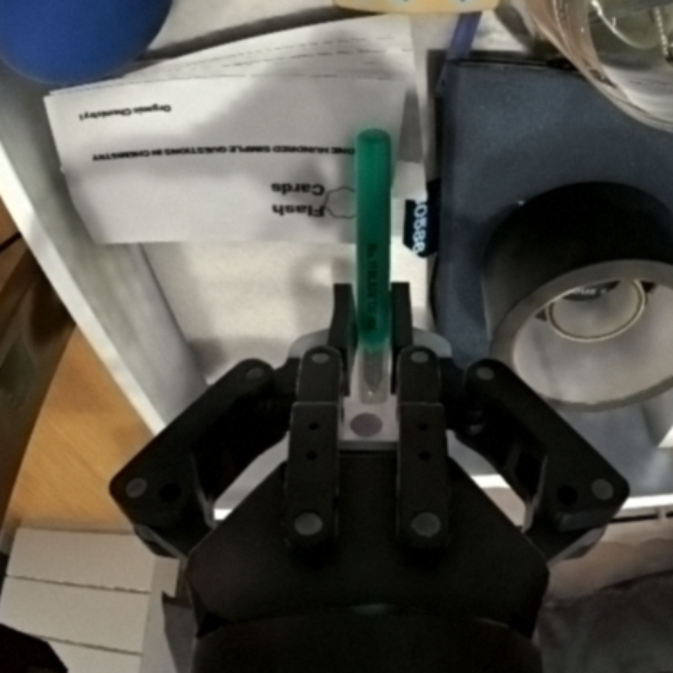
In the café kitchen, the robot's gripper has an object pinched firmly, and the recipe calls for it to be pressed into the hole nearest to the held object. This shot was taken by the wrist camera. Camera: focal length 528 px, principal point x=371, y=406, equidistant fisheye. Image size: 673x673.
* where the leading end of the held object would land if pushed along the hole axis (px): x=373, y=424
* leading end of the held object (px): x=373, y=402
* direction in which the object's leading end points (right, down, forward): [0.00, 0.55, 0.84]
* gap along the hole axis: 0.0189 m
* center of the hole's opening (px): x=366, y=424
